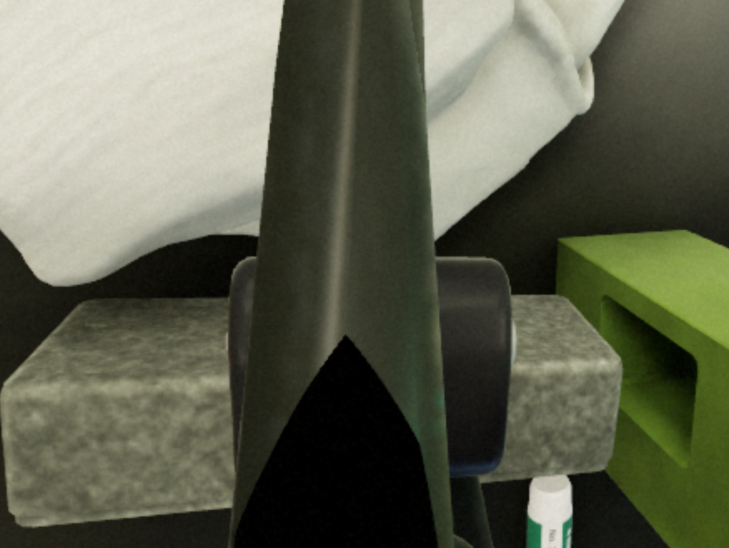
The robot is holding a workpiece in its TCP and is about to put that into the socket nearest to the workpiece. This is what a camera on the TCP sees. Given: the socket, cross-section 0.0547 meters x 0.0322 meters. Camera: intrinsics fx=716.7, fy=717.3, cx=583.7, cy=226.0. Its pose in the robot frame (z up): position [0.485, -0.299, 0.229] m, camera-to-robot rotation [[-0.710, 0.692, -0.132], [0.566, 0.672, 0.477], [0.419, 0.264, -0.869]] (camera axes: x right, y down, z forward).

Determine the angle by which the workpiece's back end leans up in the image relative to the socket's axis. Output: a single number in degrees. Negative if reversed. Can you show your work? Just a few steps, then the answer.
Leading end at (588, 373)
50 mm back along its center line: (408, 382)
If it were straight, that would be at (411, 401)
The difference has a component of 19.3 px up in the image
At about 3.96 px/mm, that's 19.3 / 3.96 = 4.9 mm
Its back end leans asin(4.9 / 50) = 6° that way, so its leading end points down in the image
Answer: 6
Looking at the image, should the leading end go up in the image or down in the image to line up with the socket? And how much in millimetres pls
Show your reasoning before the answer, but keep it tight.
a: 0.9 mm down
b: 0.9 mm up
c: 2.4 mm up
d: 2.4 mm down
Leading end at (588, 373), socket at (641, 373)
Gap along the axis ≈ 15.5 mm
Pushed straight in, it lands at (636, 366)
Its miss has a component of 8.4 px up in the image
Scale that way ≈ 3.51 px/mm
Offset = 8.4 / 3.51 = 2.4 mm
Answer: d
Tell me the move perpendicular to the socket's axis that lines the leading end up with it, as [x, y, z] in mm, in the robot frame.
[0.7, 0.7, 3.0]
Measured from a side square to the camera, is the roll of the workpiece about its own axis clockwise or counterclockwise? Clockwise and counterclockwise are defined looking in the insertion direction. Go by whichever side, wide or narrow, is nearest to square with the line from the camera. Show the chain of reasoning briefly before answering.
Across its leading end, its midline runs from (583, 421) to (594, 324)
Square to the camera, that would run from (591, 427) to (586, 320)
So it's rolled about 26° clockwise
Answer: clockwise
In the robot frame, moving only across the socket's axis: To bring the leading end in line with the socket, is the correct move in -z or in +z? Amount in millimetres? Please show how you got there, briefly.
Move down in the image ≈ 2.4 mm, along [0.59, 0.64, 0.50]
Move away from the camera ≈ -2.1 mm, along [0.34, 0.37, -0.87]
z: 2.4 × 0.5 + -2.1 × -0.87 = 3.0 mm
Answer: +z, 3.0 mm
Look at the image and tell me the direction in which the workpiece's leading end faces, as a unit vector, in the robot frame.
[-0.70, 0.71, 0.11]
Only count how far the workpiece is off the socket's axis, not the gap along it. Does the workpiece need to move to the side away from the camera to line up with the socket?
No
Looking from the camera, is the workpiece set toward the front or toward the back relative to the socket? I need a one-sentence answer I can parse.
It is set toward the back.
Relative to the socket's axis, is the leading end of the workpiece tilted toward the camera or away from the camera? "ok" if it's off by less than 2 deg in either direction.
toward
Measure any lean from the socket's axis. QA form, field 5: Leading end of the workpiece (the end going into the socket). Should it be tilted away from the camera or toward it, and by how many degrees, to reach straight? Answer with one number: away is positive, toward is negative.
4°
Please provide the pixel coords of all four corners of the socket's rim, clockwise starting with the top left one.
(602, 291), (698, 359), (688, 473), (596, 384)
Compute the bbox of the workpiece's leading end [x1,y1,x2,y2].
[558, 294, 628, 469]
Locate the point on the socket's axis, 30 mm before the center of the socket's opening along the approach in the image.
(544, 389)
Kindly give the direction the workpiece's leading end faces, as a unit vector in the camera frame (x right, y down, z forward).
[0.94, 0.02, 0.34]
